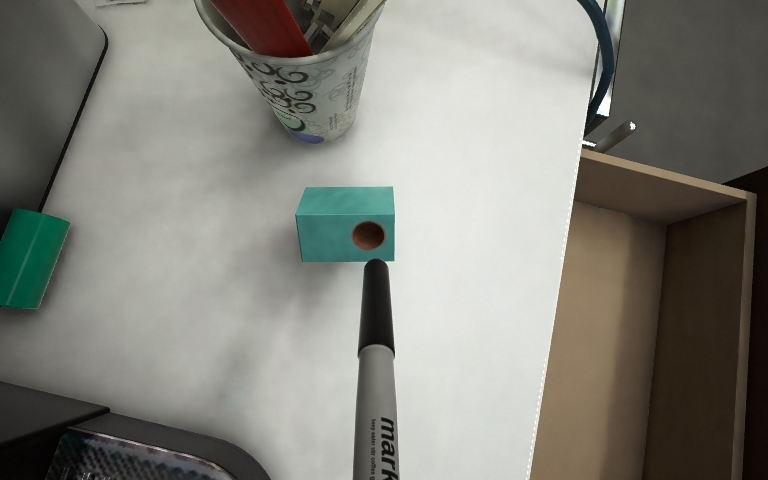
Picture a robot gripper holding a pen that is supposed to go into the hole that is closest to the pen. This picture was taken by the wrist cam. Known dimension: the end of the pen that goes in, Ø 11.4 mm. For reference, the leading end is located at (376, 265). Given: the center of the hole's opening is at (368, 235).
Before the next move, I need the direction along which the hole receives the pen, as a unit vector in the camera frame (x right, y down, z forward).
[-0.01, -0.53, 0.85]
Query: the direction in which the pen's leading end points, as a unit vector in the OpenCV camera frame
[-0.02, -0.53, 0.85]
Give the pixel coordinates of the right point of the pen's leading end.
(387, 266)
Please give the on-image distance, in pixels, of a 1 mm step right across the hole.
2.0
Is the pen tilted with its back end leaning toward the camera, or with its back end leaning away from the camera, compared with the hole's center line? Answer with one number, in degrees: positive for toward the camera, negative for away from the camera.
0
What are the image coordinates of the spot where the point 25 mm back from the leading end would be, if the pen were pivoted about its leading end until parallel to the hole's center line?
(375, 303)
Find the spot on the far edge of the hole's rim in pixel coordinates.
(368, 248)
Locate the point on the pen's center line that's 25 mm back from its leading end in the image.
(376, 303)
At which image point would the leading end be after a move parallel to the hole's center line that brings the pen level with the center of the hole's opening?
(376, 233)
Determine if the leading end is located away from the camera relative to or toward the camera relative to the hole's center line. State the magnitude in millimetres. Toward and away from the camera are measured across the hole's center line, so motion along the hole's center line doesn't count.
Toward, 1.8 mm
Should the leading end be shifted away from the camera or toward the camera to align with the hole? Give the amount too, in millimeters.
Away, 1.8 mm
